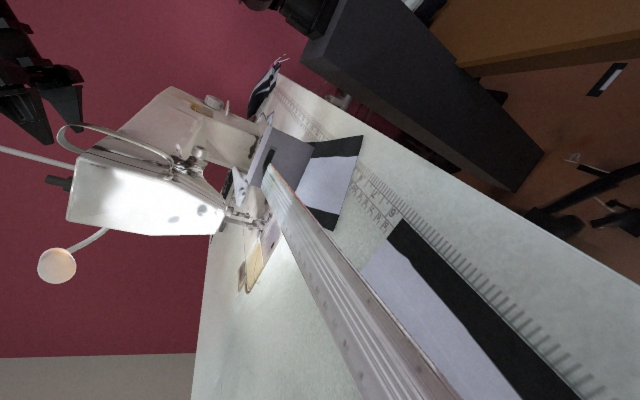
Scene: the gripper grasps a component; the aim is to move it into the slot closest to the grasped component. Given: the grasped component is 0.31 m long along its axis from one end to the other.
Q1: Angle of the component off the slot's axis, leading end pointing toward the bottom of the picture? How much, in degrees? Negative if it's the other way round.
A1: 1

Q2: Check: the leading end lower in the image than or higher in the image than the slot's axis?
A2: Lower

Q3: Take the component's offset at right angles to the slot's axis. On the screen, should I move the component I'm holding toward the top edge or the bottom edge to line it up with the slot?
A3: top

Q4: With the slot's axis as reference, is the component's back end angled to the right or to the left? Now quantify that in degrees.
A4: 0°

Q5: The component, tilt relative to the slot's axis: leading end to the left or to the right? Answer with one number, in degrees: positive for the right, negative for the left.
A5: 0

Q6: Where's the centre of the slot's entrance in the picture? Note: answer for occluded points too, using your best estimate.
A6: (267, 162)

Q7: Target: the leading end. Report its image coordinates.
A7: (265, 175)

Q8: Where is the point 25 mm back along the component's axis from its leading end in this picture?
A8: (269, 182)

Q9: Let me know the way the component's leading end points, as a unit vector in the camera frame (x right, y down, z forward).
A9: [-0.37, -0.37, 0.85]

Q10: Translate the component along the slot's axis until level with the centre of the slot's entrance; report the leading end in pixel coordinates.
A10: (261, 169)

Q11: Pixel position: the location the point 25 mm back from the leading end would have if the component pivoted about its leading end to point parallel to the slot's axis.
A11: (269, 182)
